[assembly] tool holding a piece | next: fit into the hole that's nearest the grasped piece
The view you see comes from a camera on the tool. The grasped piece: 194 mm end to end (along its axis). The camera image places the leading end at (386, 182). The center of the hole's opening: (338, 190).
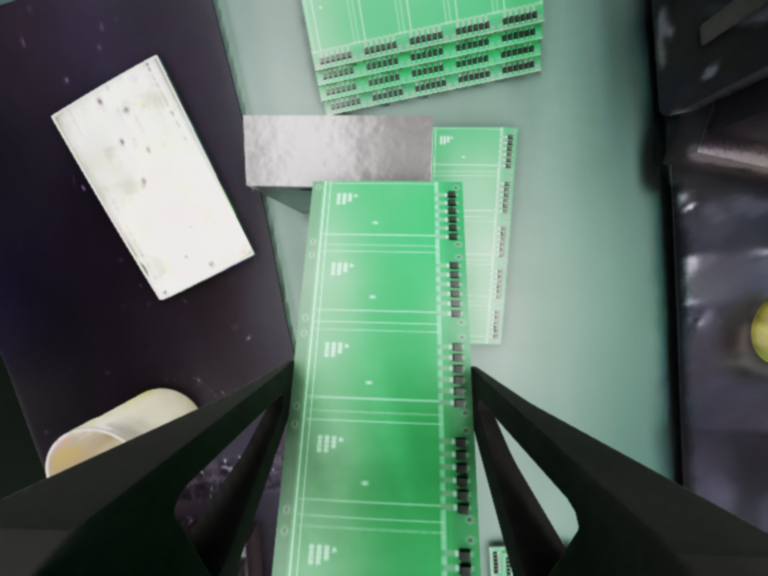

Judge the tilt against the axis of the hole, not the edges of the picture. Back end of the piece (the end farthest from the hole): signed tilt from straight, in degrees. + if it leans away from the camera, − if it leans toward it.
-18.9°
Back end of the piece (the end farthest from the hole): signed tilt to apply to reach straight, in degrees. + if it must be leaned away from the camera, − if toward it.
18.9°
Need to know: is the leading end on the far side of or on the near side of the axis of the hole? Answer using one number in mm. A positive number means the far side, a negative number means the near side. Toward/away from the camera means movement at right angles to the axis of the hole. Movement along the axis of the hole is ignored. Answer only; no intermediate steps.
-24
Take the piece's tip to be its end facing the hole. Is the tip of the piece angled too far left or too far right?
Too far right
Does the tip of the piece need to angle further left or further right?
Further left
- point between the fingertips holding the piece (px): (381, 374)
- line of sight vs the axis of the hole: 74.7°
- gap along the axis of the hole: 1 mm
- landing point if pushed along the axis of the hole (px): (386, 180)
